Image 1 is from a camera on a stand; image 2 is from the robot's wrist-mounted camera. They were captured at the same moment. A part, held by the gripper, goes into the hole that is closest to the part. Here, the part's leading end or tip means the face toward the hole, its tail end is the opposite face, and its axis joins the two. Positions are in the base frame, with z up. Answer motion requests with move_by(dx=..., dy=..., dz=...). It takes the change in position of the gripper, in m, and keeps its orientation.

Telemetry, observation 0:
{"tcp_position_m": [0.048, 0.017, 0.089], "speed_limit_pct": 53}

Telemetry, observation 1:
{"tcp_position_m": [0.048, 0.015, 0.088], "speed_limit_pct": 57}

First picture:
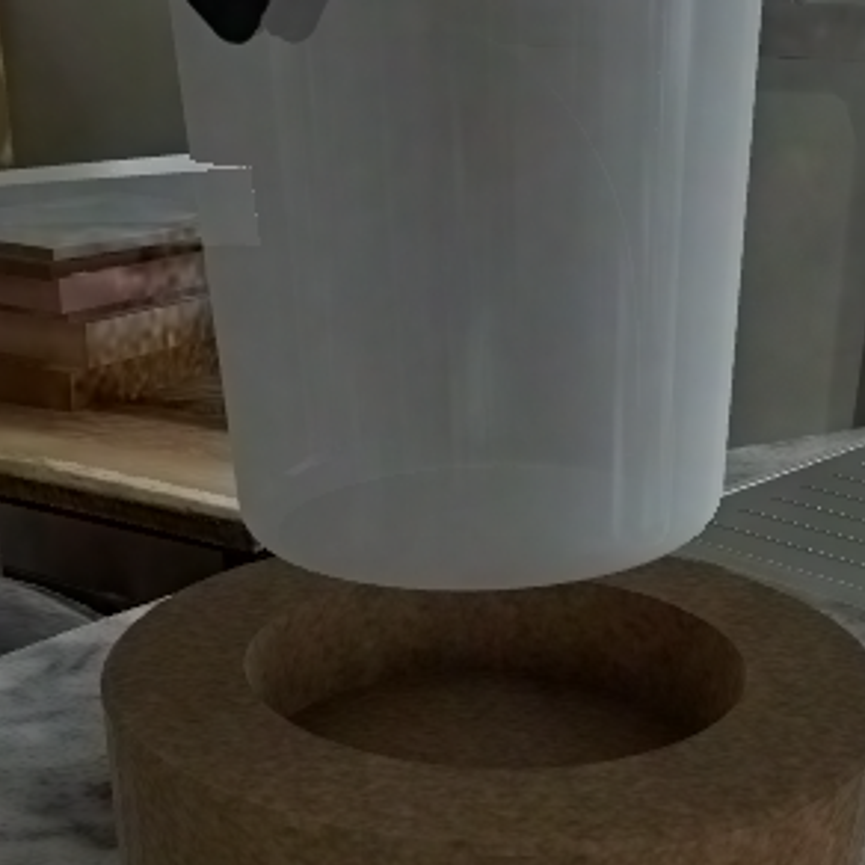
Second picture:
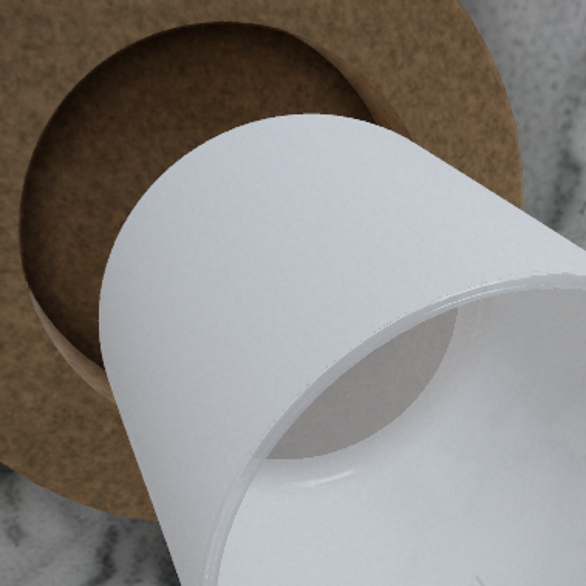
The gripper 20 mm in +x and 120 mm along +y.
move_by(dx=0.020, dy=0.120, dz=0.000)

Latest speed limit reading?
57%

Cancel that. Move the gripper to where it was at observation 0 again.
move_by(dx=0.000, dy=0.002, dz=0.001)
